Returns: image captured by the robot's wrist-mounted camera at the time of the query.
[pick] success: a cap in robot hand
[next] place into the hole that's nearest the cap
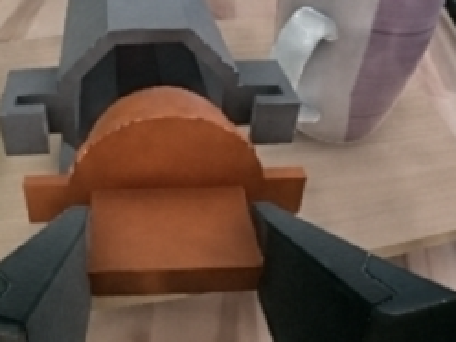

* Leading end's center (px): [160, 146]
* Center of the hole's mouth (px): [149, 109]
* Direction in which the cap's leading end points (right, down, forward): [0.00, -0.60, 0.80]
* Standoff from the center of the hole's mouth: 9 mm
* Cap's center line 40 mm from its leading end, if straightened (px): [178, 267]
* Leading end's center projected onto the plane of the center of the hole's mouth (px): [157, 125]
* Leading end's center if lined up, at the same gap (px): [152, 130]

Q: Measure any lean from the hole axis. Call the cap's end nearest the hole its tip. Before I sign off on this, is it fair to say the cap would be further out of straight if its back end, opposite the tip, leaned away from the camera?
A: No

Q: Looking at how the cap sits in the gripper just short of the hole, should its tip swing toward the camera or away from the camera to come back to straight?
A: Its tip should swing 3° toward the camera.

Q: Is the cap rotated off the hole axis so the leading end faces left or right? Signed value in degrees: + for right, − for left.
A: 1

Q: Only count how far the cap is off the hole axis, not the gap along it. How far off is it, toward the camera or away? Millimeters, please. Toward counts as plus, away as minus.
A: -6 mm

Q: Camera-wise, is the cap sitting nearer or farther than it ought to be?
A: farther
